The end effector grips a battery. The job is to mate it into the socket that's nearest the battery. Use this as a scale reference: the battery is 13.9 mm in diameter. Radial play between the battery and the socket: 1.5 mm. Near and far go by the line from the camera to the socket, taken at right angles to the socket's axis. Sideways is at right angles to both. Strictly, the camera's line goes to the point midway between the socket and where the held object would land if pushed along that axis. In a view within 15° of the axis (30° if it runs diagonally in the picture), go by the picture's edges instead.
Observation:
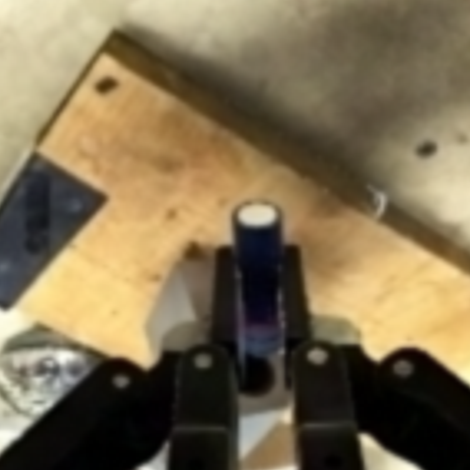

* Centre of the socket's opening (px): (246, 370)
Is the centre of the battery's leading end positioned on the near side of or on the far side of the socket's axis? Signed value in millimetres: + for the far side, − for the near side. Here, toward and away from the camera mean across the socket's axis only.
-1.5
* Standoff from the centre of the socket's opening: 17.2 mm
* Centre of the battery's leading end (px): (262, 344)
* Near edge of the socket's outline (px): (235, 385)
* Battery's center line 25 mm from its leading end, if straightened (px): (297, 297)
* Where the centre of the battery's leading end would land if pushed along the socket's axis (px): (242, 371)
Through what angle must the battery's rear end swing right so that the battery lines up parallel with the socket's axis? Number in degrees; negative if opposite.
25
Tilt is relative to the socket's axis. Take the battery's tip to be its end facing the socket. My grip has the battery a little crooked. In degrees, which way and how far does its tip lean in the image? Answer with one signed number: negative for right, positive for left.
-25°
